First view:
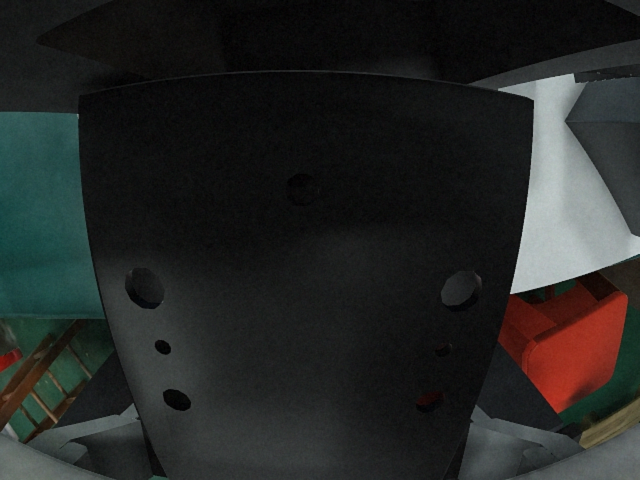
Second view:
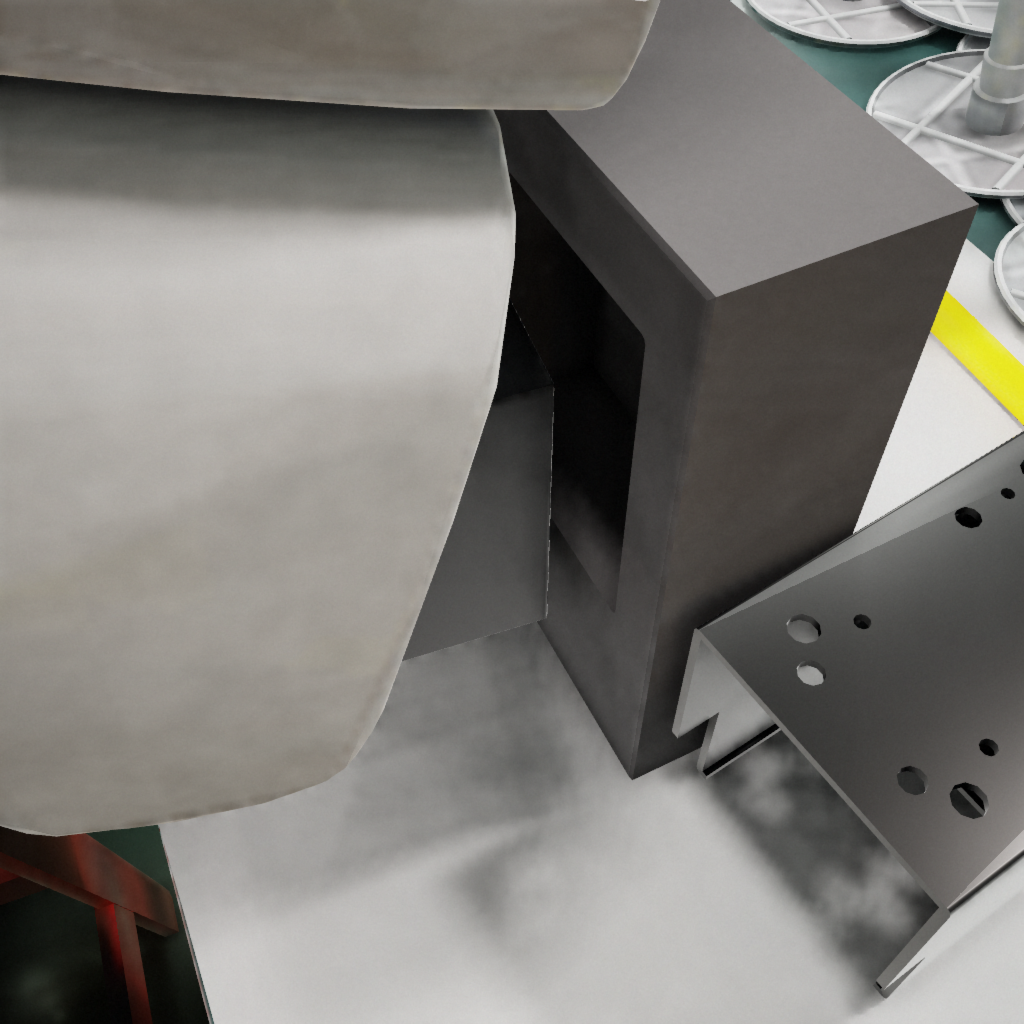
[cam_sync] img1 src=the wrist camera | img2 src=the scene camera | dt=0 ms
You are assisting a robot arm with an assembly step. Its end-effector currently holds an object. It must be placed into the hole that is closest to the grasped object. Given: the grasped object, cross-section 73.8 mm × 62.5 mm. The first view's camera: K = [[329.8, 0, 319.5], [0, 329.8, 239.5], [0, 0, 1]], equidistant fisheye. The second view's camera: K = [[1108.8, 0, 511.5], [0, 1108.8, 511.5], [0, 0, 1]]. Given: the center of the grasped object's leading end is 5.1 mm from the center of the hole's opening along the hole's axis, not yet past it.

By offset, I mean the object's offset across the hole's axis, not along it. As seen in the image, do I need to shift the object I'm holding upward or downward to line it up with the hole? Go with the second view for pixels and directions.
upward
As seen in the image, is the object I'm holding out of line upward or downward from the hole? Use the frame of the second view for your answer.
downward
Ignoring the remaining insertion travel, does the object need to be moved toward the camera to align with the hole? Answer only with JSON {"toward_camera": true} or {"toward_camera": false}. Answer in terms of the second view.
{"toward_camera": true}
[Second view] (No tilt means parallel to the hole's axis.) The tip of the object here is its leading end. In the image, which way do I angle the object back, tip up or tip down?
Tip up
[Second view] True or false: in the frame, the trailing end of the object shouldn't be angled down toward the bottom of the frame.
False
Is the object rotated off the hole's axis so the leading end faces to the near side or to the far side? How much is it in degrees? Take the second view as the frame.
near side, 4 degrees
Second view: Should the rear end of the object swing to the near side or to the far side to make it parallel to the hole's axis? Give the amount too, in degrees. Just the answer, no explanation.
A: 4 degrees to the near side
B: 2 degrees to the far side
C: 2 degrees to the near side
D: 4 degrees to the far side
A
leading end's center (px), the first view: (306, 105)
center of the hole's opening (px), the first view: (357, 65)
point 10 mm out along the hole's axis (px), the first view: (363, 117)
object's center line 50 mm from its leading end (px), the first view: (305, 309)
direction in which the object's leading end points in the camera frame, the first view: [0.02, -0.96, -0.28]
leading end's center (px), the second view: (500, 407)
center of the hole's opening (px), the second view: (544, 380)
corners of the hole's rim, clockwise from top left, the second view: (465, 118), (645, 339), (614, 615), (479, 407)
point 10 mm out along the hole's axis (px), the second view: (498, 397)
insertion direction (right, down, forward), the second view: [0.90, -0.35, 0.26]
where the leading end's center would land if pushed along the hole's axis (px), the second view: (522, 399)
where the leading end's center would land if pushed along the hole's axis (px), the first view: (304, 83)
